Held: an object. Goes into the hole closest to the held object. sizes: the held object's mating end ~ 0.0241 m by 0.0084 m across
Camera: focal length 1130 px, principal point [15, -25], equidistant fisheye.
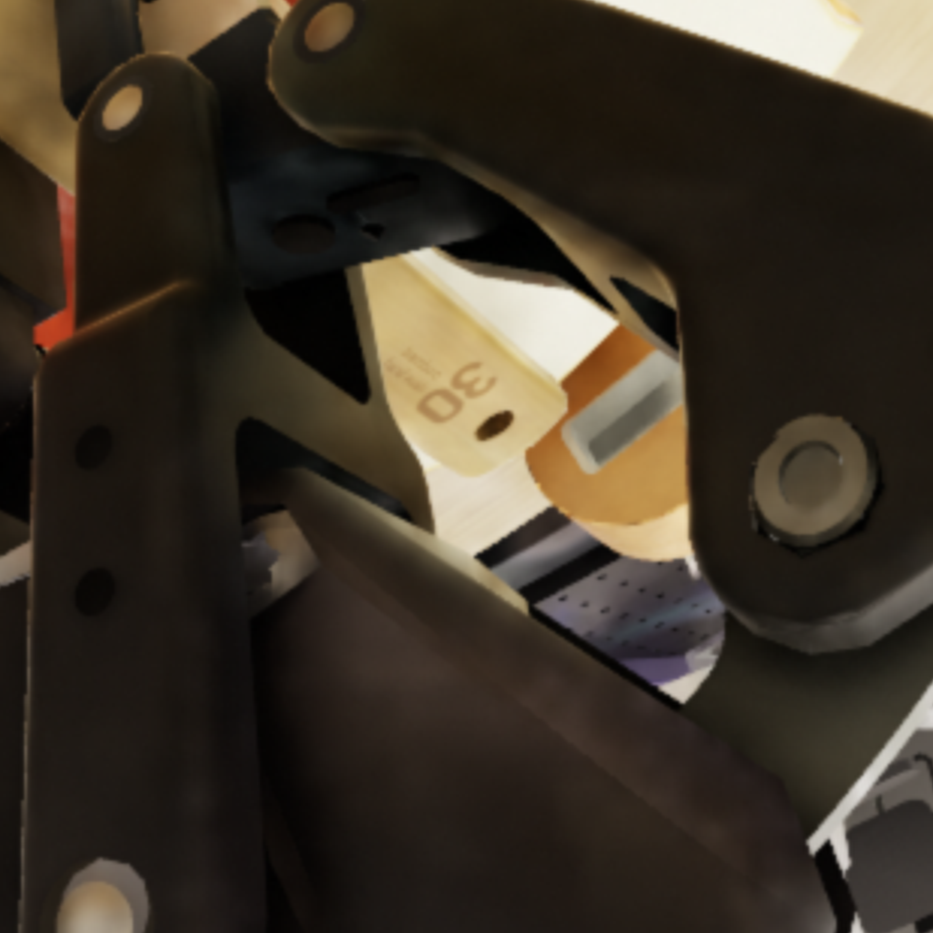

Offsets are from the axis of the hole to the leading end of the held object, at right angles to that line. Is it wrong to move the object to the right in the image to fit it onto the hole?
No

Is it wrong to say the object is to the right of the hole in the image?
Yes

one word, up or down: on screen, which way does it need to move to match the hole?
up

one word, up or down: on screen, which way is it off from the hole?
down

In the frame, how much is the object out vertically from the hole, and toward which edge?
12.5 mm, toward the bottom edge
